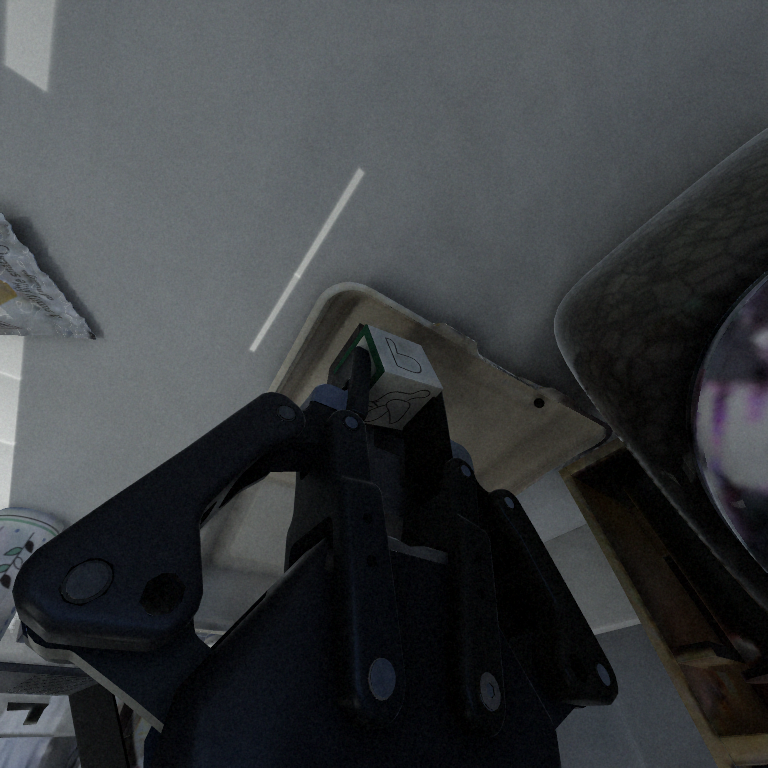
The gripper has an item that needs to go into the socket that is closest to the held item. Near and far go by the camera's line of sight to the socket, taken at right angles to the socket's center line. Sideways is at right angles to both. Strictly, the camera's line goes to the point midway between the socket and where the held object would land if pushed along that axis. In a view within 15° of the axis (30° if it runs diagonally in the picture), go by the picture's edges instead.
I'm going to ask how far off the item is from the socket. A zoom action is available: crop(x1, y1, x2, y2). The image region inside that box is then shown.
crop(260, 240, 530, 510)
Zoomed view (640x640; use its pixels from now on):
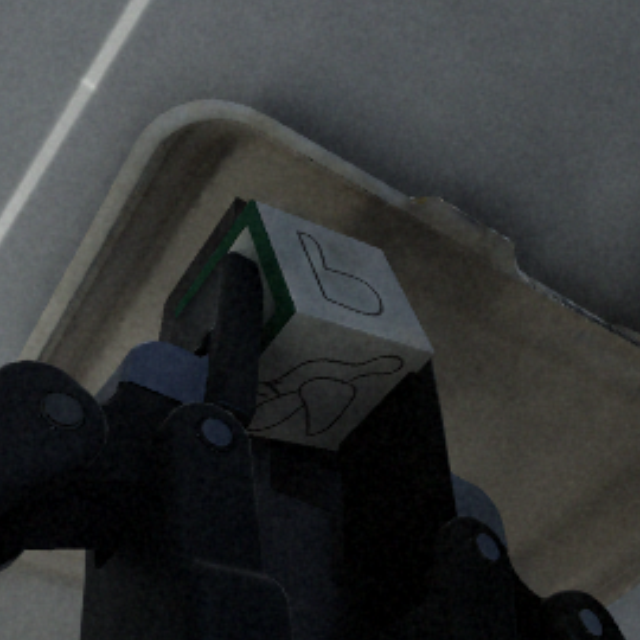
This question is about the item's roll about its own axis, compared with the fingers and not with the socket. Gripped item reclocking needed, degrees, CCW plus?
-16°
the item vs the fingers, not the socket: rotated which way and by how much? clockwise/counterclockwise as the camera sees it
counterclockwise, 16°
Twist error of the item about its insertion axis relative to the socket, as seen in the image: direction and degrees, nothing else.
counterclockwise 15°
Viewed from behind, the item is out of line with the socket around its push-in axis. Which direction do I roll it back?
Clockwise
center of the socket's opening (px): (337, 456)
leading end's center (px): (256, 381)
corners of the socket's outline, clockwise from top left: (268, 374), (393, 431), (411, 545), (268, 488)
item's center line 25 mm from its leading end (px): (327, 292)
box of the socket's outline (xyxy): [268, 374, 411, 545]
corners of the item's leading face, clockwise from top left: (173, 310), (302, 346), (339, 453), (197, 425)
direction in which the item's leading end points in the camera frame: [-0.54, 0.67, 0.52]
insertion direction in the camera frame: [-0.55, 0.65, 0.53]
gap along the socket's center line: 3.5 mm
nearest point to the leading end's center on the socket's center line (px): (347, 447)
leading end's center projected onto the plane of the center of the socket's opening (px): (247, 392)
